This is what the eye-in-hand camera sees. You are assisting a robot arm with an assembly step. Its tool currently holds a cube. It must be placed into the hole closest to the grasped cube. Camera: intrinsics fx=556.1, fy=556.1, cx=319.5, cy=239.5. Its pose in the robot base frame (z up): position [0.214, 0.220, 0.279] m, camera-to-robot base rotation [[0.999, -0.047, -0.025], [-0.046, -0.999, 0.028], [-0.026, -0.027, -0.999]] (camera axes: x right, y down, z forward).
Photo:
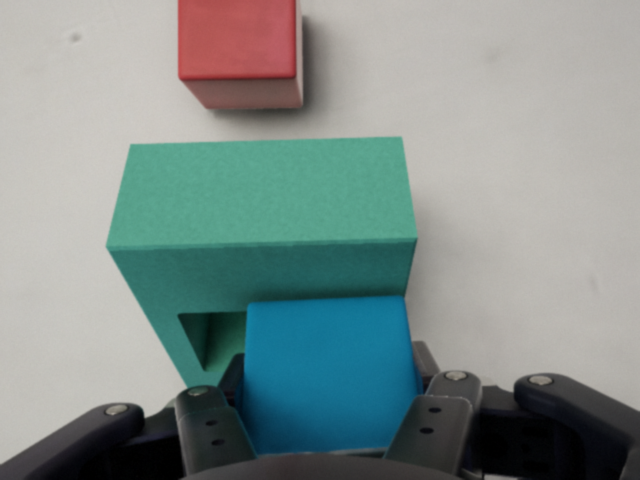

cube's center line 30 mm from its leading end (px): (331, 419)

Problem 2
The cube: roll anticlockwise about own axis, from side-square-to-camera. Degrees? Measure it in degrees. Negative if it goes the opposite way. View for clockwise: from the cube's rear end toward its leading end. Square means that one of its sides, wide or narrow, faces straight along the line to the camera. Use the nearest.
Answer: 0

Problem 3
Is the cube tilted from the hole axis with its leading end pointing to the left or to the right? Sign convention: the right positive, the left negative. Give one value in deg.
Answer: -1
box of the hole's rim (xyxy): [176, 309, 327, 372]

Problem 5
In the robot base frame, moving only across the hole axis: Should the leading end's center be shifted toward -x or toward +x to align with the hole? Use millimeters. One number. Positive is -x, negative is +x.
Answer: 25.8

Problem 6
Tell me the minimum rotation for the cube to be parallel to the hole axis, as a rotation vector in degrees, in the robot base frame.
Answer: [4, 0, -1]

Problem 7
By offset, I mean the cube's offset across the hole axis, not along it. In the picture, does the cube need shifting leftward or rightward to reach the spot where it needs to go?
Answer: It needs shifting leftward.

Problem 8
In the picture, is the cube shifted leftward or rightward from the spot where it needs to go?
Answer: It's shifted rightward.
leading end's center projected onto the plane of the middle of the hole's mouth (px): (326, 324)
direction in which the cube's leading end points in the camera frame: [-0.04, -0.78, 0.63]
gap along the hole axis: 4.2 mm
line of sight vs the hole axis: 65°

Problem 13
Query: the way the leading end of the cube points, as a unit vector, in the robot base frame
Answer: [-0.02, 0.79, -0.61]

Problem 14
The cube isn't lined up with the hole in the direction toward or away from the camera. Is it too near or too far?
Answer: Too near

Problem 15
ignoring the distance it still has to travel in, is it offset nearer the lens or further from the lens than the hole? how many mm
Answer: nearer the lens, 15.3 mm
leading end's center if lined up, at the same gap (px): (258, 354)

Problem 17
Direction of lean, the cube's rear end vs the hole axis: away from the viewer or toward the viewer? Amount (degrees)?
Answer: toward, 4°
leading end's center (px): (327, 335)
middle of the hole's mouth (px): (259, 343)
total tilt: 4°
